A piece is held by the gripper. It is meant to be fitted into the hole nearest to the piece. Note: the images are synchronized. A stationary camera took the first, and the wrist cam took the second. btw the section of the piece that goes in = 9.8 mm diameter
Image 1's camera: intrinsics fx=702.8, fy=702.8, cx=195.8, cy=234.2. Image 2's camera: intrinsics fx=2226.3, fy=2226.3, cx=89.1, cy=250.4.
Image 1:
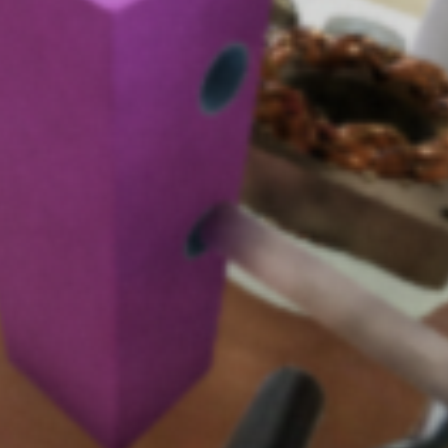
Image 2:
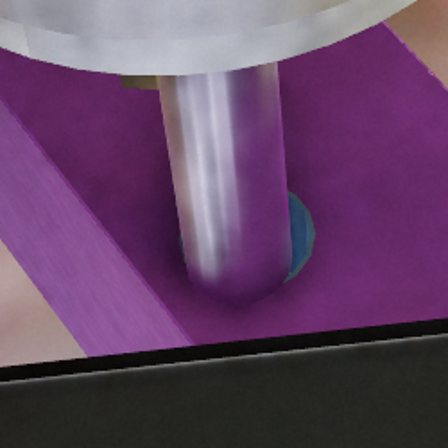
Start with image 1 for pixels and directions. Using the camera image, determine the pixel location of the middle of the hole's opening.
[205, 232]
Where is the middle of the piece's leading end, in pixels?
[214, 221]
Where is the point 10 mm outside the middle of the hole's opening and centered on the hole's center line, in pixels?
[244, 258]
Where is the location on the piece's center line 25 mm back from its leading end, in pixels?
[317, 288]
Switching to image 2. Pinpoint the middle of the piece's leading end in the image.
[238, 259]
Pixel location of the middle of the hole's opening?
[246, 235]
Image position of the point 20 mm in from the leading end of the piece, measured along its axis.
[224, 136]
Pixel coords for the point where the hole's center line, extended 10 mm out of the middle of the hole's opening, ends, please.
[240, 176]
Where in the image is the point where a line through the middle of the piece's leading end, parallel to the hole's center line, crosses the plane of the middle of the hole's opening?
[239, 261]
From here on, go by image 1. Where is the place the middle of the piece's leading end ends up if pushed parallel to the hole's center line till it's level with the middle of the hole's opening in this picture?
[213, 220]
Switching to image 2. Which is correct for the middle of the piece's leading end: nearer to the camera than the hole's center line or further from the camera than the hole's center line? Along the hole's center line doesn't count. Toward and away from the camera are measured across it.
nearer
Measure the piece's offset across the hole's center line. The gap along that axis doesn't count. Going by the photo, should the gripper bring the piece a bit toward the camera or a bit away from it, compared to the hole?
A bit away from the camera, 2.8 mm.
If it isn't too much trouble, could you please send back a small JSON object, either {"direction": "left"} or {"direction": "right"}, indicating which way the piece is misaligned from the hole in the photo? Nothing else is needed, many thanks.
{"direction": "left"}
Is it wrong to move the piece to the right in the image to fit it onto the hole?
No
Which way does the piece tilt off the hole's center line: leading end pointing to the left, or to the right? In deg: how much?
0°
